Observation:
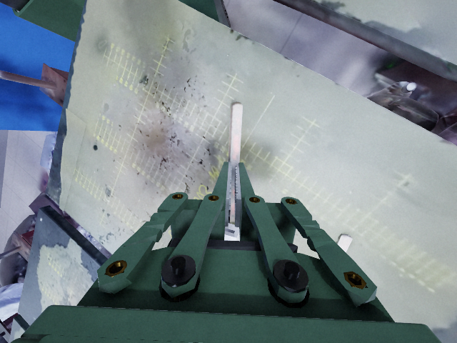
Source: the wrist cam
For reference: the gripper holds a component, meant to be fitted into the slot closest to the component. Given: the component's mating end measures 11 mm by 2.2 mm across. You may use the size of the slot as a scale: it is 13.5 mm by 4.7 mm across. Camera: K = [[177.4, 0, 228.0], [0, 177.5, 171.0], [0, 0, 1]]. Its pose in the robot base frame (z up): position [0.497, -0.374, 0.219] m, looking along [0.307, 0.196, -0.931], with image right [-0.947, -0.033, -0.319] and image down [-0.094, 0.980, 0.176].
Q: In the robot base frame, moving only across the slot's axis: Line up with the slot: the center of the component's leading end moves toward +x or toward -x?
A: +x
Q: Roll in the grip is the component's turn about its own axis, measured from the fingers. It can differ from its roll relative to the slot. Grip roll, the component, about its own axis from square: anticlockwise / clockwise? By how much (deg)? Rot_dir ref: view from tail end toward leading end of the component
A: Hard to tell from this view: somewhere between 19° clockwise and 17° anticlockwise. A closer look or another angle would help.
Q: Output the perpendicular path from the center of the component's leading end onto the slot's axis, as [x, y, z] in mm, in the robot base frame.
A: [3.0, -0.9, -3.6]
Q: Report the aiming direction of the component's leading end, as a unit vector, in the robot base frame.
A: [0.06, 0.98, -0.18]
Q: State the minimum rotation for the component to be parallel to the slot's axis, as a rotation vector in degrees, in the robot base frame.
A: [-1, 0, 0]
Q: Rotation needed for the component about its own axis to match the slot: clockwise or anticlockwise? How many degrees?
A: Can't tell exactly from this view: somewhere between 40° clockwise and 4° clockwise. A closer look or another angle would help.
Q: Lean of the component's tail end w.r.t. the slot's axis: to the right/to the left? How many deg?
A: right, 1°
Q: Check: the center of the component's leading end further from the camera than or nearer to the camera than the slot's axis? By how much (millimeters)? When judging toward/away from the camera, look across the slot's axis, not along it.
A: nearer, 4 mm
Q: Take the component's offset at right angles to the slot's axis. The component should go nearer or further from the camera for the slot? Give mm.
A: Further, 4 mm.
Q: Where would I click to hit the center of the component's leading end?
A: (230, 222)
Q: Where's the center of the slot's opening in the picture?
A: (229, 230)
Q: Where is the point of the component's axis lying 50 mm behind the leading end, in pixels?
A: (232, 181)
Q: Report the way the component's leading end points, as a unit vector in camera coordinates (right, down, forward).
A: [-0.03, 0.92, 0.38]
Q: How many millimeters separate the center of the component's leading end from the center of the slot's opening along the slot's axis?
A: 16 mm
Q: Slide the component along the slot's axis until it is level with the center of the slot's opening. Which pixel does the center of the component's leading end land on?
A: (230, 233)
